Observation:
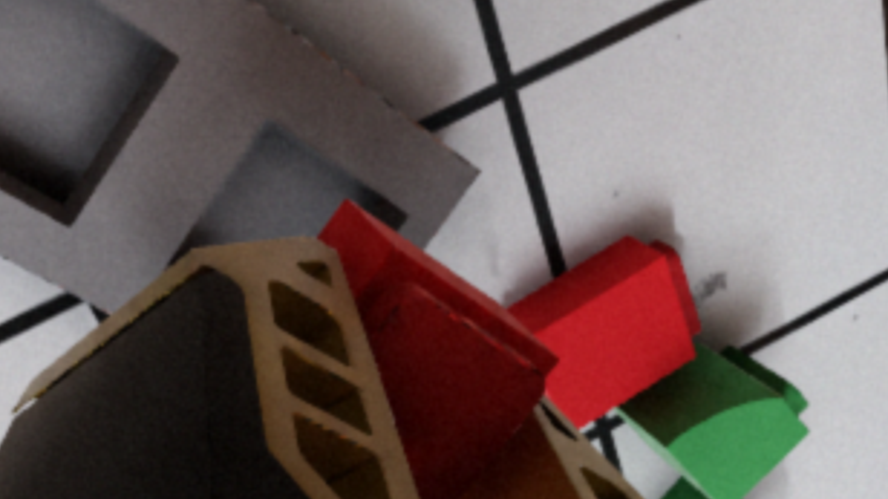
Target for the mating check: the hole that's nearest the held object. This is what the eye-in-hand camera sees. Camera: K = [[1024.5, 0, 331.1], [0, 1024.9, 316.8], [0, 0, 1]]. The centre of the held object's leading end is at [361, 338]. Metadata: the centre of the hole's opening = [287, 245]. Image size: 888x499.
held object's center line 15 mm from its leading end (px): [397, 386]
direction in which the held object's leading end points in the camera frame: [-0.30, -0.41, 0.86]
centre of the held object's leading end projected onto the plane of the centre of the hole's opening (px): [265, 224]
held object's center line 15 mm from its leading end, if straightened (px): [399, 384]
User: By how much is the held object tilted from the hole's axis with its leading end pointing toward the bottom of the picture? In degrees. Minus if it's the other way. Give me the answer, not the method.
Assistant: -1
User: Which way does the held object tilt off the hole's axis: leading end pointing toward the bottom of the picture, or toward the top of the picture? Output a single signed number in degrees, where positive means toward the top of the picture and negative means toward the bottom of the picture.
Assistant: 1
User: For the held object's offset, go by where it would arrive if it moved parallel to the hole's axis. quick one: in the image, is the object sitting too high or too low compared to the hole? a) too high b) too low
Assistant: a
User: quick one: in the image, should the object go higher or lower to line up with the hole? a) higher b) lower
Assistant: b
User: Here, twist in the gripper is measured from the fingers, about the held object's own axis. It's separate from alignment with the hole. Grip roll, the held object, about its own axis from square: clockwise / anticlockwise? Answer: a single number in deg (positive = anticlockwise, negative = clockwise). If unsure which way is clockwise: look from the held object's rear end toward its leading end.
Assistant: 0
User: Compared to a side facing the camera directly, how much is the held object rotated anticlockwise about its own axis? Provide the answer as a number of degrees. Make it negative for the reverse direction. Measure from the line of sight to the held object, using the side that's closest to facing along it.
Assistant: 19
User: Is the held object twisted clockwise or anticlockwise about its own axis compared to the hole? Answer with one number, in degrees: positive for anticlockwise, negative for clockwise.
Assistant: -1
